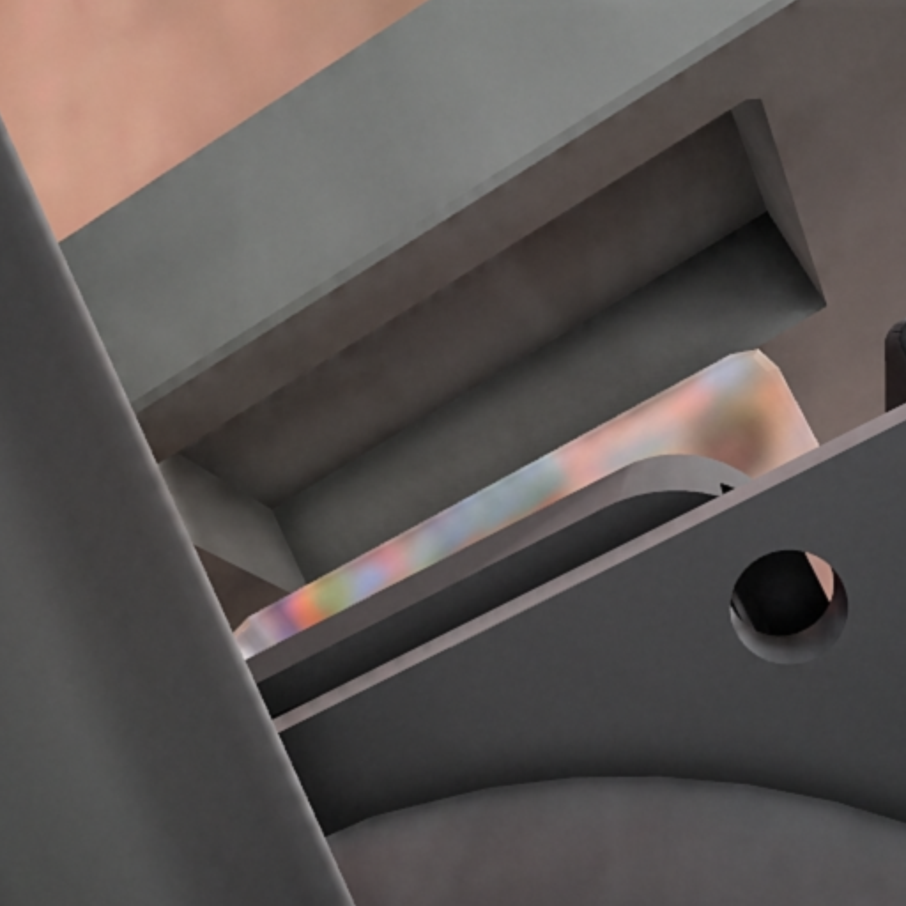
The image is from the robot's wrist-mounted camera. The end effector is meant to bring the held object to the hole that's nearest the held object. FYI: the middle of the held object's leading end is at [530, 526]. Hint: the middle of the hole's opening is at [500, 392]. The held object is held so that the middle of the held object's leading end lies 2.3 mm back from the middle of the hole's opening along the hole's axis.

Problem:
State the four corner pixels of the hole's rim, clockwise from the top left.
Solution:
[102, 498], [758, 91], [827, 305], [316, 606]
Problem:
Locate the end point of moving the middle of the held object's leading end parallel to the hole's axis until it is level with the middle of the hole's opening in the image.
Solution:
[520, 506]
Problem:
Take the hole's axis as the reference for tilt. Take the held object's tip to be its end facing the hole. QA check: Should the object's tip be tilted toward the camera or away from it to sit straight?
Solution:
The tip should be tilted 5° away from the camera.
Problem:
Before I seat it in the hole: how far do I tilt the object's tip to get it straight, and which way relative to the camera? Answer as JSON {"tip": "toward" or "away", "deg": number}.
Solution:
{"tip": "away", "deg": 5}
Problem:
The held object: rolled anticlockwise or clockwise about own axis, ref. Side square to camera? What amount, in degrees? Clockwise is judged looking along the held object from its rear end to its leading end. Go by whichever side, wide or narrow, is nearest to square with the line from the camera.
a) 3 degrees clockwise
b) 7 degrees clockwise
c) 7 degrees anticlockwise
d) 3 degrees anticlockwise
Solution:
c
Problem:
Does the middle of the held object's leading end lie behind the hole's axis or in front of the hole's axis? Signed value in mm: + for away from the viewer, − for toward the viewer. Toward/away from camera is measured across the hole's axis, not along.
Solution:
26.0
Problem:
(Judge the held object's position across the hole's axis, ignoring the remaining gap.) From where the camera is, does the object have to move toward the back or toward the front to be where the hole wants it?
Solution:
front
